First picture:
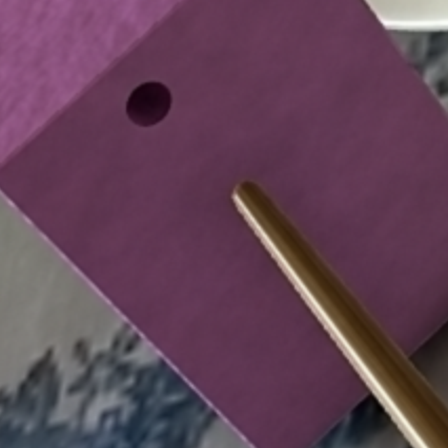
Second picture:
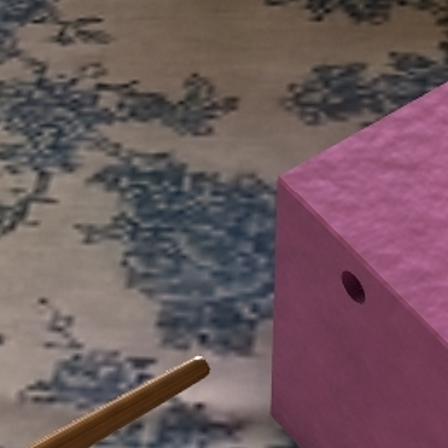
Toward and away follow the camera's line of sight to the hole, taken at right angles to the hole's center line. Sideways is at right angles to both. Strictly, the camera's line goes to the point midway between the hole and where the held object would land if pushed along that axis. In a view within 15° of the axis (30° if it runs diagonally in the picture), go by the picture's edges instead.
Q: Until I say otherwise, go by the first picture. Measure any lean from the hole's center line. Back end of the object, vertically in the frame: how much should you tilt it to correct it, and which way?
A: 5°, up
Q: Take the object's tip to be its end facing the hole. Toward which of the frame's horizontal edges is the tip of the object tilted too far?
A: Toward the top edge
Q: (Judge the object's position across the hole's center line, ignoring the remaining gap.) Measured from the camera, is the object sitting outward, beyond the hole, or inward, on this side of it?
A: Inward
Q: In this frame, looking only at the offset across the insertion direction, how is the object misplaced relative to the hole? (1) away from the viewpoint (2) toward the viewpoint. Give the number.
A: 2
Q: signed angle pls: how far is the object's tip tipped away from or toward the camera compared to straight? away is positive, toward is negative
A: -6°
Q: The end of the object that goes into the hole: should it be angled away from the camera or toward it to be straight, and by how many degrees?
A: Away from the camera, 6°
